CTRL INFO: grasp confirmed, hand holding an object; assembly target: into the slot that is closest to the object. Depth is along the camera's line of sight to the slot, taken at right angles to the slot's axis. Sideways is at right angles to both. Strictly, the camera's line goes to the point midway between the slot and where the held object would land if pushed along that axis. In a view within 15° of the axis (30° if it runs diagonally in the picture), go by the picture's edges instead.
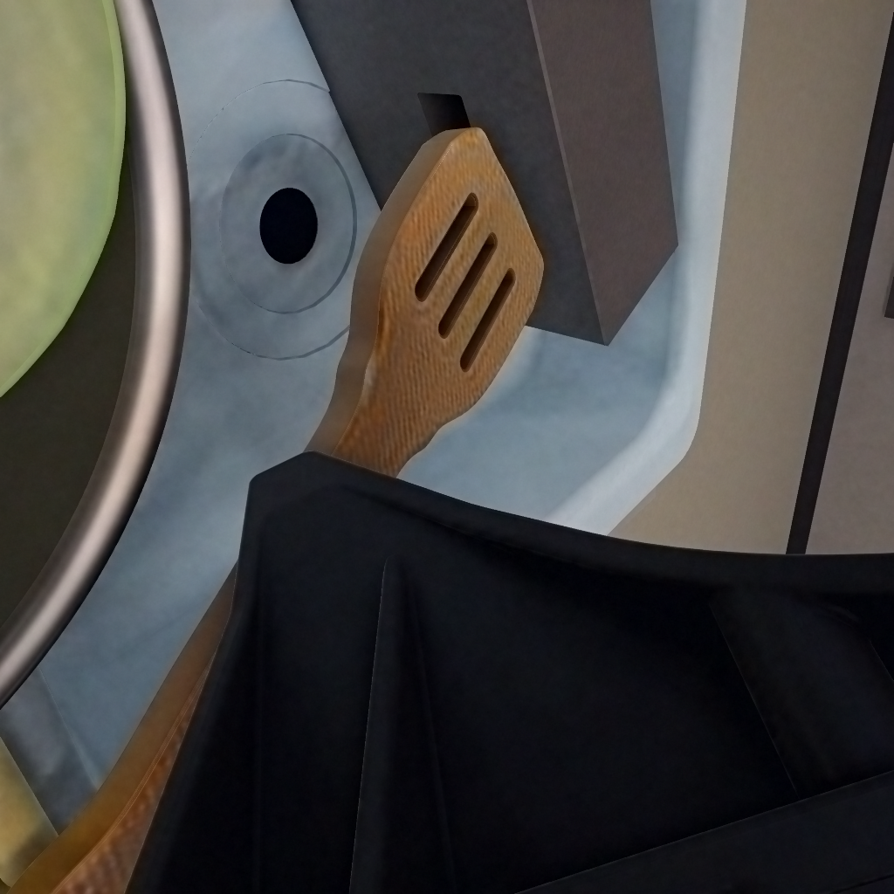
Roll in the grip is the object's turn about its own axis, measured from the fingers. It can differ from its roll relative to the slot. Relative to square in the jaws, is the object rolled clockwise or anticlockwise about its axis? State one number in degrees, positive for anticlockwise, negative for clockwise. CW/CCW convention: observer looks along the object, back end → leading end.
-1
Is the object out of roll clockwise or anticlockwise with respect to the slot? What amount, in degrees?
Anticlockwise, 5°
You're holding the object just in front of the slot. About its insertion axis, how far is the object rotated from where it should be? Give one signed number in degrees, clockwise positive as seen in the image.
-5°
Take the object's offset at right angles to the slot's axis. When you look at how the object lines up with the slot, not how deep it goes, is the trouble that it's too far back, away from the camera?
No
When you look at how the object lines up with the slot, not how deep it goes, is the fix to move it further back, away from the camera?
Yes
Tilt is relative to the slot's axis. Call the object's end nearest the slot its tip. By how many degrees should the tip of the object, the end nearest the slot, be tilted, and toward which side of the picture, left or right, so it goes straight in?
9° to the right
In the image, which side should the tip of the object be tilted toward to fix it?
Right
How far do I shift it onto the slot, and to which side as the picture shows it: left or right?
6.6 mm to the left
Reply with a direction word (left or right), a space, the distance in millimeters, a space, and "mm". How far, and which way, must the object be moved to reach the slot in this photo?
left 6.6 mm
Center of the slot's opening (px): [470, 190]
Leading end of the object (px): [504, 198]
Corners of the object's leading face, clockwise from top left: [454, 126], [485, 122], [547, 262], [519, 261]
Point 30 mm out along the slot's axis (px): [397, 273]
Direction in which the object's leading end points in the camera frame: [0.42, -0.82, 0.39]
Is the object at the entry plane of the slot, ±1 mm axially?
No
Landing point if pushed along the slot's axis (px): [536, 160]
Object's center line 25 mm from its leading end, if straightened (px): [436, 278]
